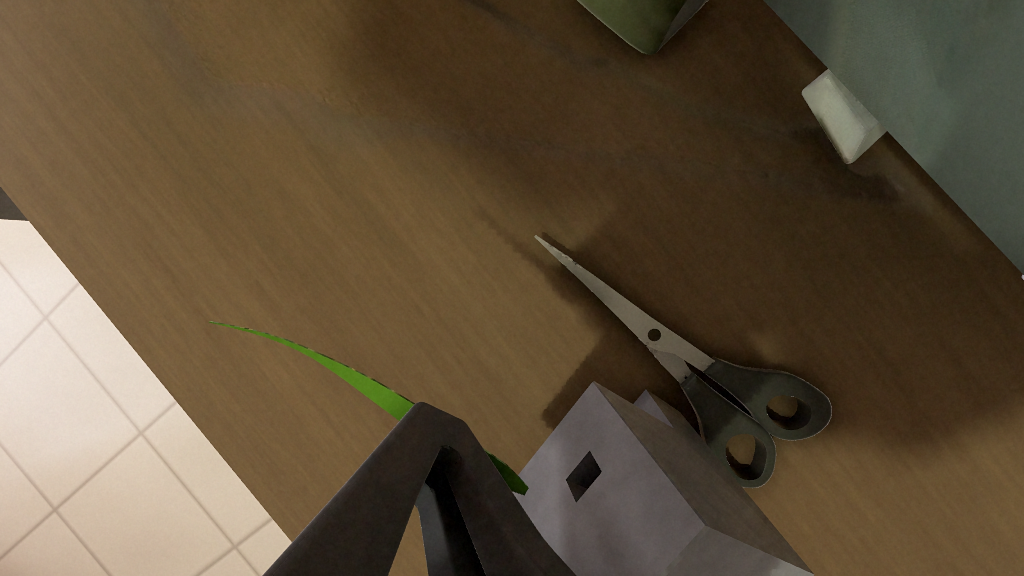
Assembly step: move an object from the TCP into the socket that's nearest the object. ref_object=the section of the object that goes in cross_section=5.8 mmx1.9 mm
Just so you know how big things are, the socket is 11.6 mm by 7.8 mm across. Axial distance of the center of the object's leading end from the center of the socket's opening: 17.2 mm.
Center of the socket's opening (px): (583, 475)
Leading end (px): (525, 490)
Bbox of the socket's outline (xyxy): [565, 450, 602, 502]
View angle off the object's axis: 67 degrees
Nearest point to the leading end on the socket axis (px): (537, 455)
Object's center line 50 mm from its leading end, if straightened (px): (336, 416)
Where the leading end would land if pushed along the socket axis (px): (574, 508)
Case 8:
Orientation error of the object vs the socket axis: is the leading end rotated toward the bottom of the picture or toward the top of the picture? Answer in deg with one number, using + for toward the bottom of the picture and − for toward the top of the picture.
9
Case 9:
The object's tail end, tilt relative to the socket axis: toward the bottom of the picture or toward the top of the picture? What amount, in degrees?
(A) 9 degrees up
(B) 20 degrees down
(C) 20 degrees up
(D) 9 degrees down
A
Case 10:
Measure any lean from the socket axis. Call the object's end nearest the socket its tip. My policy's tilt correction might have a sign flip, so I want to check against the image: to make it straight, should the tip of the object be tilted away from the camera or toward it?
The tip should be tilted away from the camera.
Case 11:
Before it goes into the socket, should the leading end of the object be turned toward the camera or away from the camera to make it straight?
away
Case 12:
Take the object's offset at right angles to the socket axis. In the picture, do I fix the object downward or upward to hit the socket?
Fix it upward in the picture.
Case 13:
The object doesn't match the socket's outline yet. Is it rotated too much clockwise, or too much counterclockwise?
It's rotated too much counterclockwise.
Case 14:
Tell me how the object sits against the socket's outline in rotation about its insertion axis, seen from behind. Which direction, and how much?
Counterclockwise, 21 degrees
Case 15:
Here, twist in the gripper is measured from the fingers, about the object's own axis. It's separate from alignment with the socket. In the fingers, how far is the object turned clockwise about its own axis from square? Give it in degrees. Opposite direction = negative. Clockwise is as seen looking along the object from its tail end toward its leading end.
-23
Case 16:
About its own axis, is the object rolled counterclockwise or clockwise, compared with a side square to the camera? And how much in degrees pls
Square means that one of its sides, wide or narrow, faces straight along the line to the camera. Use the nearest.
Clockwise, 13 degrees
